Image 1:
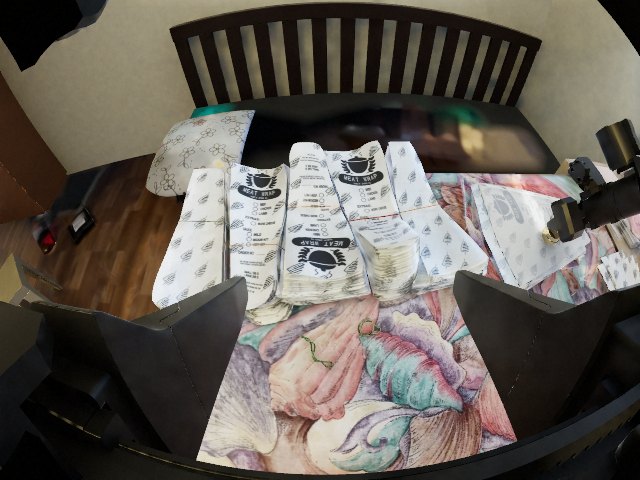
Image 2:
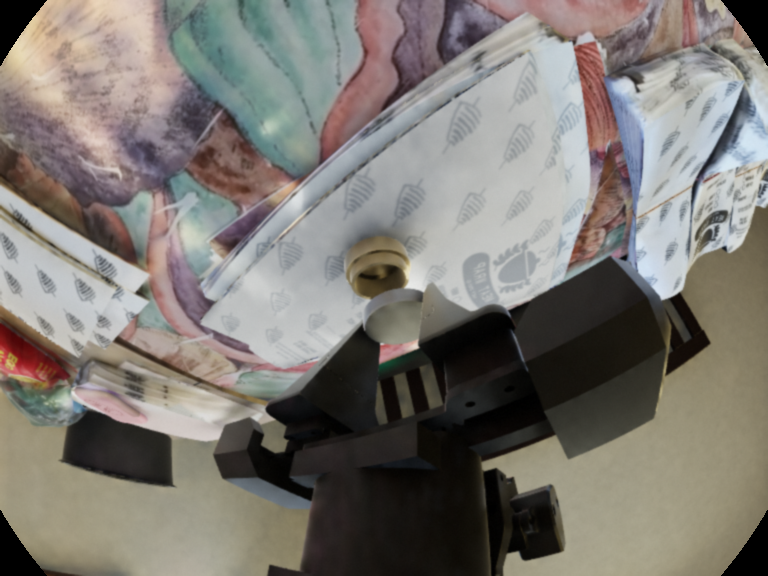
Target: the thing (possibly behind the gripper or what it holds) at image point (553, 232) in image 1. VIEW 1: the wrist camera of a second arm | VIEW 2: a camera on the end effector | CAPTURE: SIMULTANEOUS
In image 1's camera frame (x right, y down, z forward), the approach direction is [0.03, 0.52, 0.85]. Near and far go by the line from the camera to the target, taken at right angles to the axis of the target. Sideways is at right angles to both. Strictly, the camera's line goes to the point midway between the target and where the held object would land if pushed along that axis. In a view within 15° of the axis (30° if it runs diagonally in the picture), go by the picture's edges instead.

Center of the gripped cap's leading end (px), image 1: (557, 224)
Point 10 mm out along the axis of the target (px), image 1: (556, 229)
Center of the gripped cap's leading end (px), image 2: (398, 312)
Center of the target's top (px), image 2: (380, 282)
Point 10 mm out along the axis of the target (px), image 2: (383, 296)
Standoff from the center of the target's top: 2.06 cm
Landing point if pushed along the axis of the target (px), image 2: (391, 283)
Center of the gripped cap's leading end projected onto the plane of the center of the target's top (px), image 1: (551, 230)

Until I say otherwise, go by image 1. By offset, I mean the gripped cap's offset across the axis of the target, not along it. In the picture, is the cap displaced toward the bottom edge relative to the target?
No

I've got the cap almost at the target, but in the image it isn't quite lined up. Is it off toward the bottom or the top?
top

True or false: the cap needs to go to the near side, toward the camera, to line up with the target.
False

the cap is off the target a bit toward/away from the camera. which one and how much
toward, 2.2 mm

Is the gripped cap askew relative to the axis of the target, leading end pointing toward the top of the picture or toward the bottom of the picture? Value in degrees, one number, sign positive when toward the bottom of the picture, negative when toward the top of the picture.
-6
